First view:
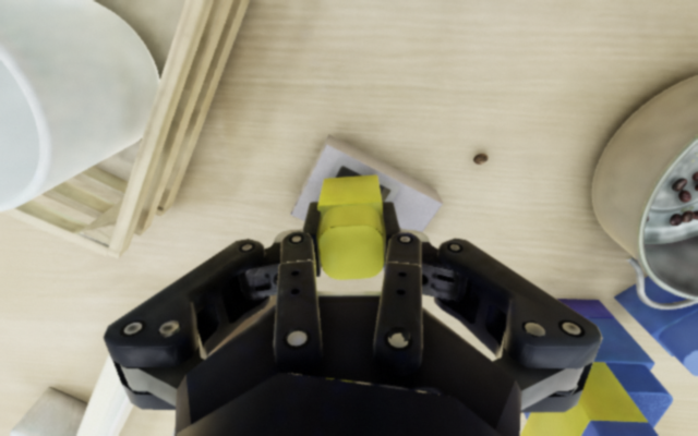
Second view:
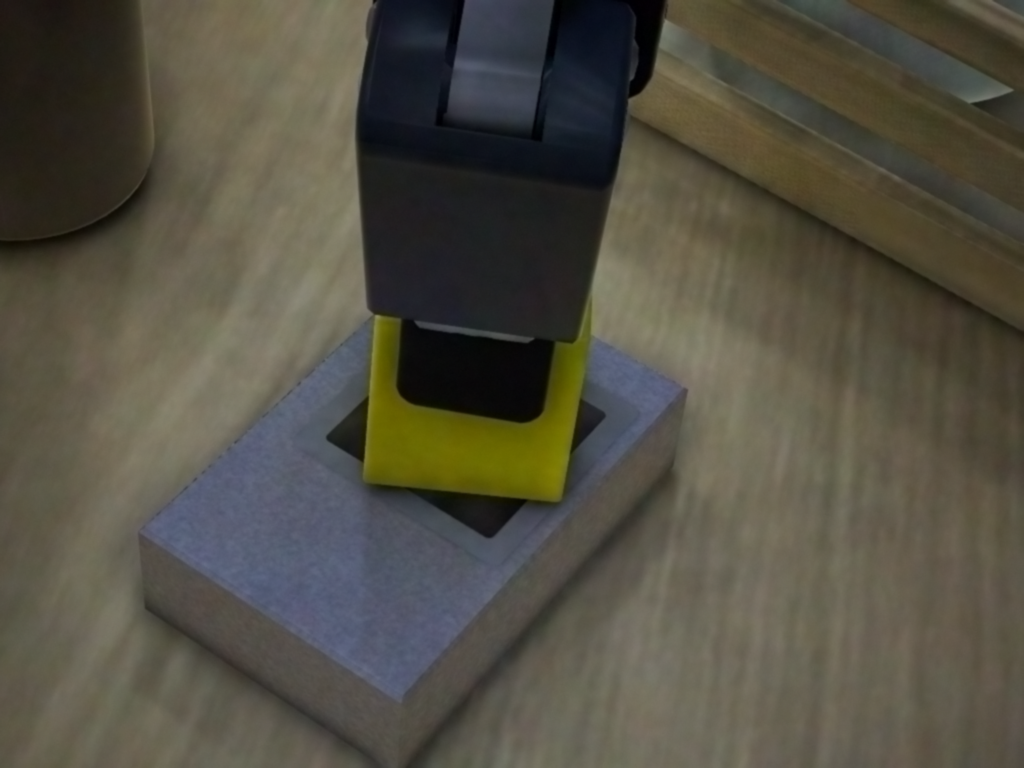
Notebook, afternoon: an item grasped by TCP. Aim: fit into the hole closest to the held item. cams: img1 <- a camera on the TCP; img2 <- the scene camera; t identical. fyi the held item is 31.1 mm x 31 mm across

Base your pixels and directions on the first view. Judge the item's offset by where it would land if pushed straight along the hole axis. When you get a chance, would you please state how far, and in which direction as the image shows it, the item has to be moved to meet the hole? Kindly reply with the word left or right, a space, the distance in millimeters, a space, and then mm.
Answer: right 1 mm
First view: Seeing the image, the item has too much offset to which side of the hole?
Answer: The left
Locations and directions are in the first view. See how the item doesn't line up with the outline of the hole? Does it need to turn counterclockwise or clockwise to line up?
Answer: clockwise
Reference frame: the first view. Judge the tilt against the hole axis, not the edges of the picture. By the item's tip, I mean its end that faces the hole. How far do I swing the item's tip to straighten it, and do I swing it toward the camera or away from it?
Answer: 2°, toward the camera
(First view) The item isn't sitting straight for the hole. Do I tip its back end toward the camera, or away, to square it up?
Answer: Away
